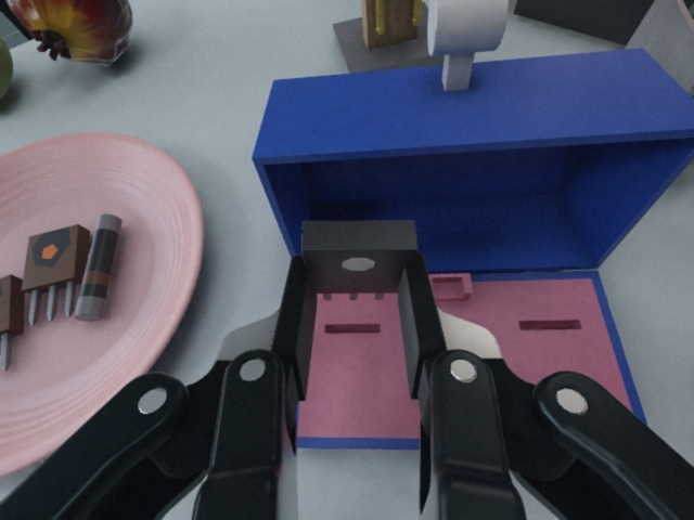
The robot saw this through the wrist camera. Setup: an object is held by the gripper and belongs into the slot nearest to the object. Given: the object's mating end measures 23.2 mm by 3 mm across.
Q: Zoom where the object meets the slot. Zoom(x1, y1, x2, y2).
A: zoom(260, 210, 430, 380)
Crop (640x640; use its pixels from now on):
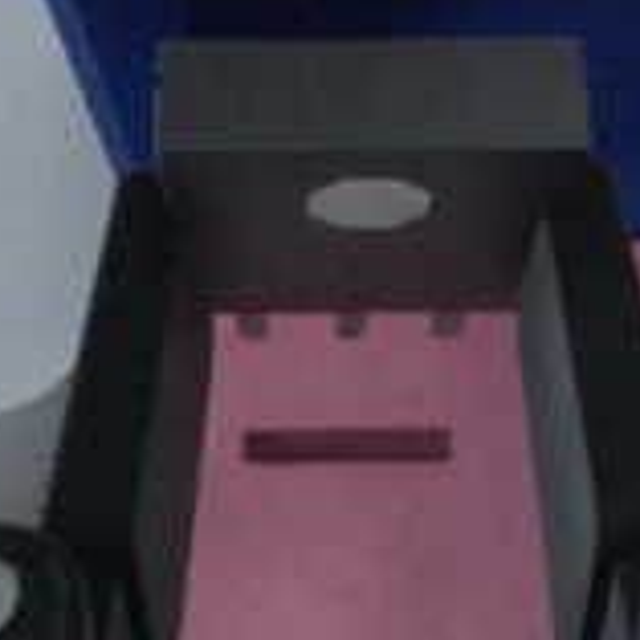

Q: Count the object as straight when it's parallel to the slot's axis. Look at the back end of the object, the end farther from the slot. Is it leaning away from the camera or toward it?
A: Toward it

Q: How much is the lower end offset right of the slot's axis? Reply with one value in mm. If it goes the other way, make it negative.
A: 3.9

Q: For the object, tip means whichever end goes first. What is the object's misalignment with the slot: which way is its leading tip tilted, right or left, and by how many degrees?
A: Left, 6 degrees

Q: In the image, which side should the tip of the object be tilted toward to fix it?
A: Right

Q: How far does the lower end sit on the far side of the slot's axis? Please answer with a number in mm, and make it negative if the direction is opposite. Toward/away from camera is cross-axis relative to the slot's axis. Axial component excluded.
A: 5.7

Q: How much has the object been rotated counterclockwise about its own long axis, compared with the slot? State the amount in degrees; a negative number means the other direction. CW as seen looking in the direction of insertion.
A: 1

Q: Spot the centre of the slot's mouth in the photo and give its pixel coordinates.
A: [345, 444]

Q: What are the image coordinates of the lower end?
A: [348, 335]

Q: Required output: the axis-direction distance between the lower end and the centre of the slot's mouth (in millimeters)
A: 20.5

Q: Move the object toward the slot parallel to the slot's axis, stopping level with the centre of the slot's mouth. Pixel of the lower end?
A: [362, 390]

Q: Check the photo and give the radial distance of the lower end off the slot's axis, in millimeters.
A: 6.9
